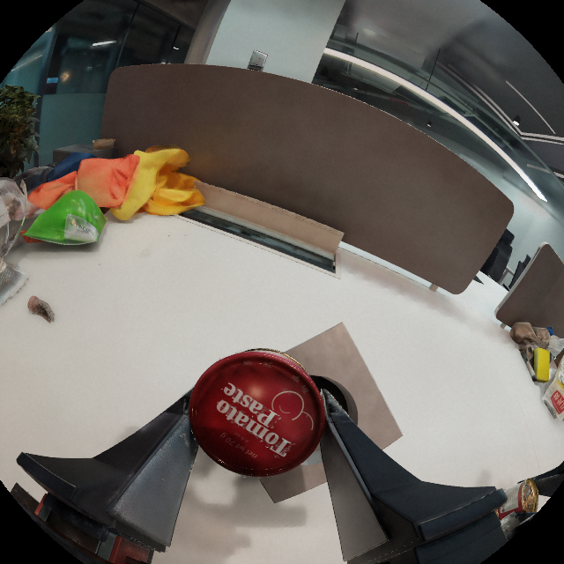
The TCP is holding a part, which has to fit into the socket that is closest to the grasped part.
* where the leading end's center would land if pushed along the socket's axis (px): (264, 396)
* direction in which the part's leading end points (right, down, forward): [0.00, 0.27, 0.96]
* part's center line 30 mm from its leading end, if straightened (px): (256, 406)
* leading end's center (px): (262, 398)
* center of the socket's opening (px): (312, 421)
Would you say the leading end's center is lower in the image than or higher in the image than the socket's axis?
higher
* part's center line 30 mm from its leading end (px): (256, 414)
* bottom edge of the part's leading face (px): (263, 445)
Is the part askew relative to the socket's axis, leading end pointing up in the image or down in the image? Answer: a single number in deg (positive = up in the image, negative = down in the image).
6
